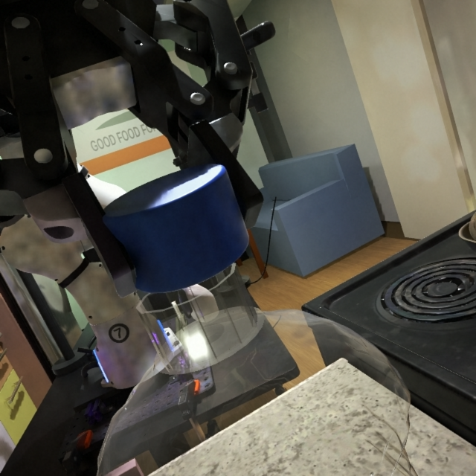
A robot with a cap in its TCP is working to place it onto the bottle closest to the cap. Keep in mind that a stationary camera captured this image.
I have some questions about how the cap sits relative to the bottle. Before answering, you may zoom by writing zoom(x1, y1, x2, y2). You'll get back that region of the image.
zoom(70, 120, 320, 370)
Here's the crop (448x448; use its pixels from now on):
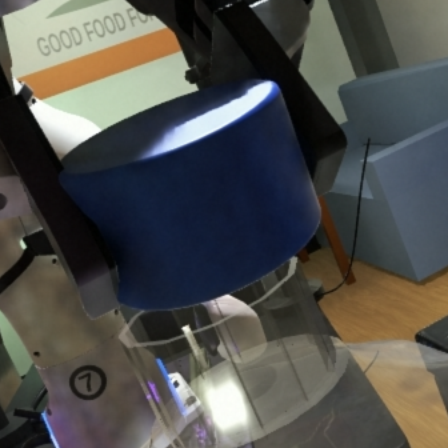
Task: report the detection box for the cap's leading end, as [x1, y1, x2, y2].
[113, 196, 323, 314]
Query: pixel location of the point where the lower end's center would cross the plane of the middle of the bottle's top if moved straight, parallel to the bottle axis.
(233, 282)
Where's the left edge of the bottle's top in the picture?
(117, 337)
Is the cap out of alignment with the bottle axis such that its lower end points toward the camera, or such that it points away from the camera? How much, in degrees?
away, 10°
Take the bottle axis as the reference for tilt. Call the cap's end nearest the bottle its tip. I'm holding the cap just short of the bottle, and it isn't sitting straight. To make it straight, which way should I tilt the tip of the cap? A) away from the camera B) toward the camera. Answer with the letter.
B
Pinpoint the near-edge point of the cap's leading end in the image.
(240, 293)
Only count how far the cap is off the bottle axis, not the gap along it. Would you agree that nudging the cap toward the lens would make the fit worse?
No
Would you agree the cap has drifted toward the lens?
No
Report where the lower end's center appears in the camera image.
(218, 249)
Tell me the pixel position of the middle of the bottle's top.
(209, 296)
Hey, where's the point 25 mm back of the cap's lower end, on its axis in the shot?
(167, 129)
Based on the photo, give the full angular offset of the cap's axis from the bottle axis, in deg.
10°
